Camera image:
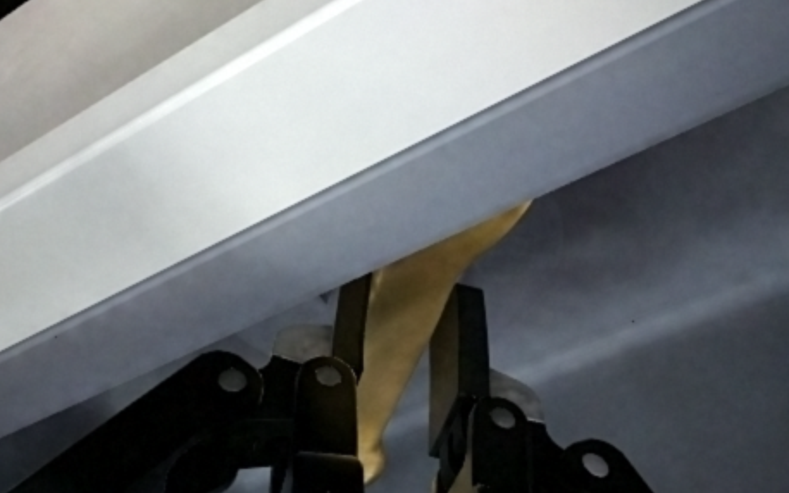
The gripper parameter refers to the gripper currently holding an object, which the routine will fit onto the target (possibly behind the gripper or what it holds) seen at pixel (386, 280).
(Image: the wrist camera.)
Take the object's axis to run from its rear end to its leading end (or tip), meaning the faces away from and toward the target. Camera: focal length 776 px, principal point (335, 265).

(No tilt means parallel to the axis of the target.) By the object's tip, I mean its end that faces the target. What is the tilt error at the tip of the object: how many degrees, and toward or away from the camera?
2° away from the camera

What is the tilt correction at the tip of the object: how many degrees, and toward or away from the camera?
2° toward the camera

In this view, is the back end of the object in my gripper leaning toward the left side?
No
